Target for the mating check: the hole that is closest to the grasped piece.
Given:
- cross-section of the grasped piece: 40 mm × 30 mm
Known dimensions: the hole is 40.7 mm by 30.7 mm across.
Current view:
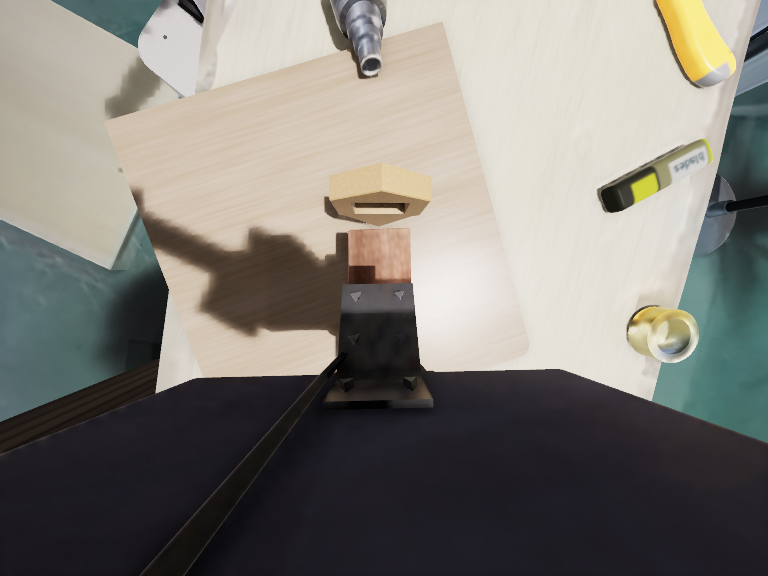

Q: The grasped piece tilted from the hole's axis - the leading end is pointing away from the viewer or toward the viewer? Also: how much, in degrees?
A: away, 6 degrees
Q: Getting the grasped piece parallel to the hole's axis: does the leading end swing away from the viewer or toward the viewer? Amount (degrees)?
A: toward, 6 degrees
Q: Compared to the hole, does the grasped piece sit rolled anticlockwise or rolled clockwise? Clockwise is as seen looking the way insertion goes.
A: anticlockwise
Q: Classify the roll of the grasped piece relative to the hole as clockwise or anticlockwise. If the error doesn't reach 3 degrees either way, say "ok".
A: anticlockwise
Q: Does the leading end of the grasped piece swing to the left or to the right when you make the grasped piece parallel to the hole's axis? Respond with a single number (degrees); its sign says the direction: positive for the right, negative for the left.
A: 0
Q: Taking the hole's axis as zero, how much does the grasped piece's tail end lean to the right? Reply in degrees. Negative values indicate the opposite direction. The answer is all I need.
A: 0
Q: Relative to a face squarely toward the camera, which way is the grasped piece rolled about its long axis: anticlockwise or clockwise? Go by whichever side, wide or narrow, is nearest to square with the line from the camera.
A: anticlockwise
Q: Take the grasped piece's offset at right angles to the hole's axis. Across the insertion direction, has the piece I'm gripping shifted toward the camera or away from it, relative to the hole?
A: It has shifted toward the camera.
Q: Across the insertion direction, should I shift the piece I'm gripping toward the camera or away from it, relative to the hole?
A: I should shift it away from the camera.
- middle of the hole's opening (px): (380, 208)
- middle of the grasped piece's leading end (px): (381, 234)
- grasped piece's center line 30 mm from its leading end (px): (381, 277)
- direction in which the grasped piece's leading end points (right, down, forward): [-0.01, -1.00, 0.04]
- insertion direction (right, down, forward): [0.00, -1.00, -0.07]
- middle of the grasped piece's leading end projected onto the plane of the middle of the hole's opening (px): (381, 203)
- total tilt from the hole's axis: 6 degrees
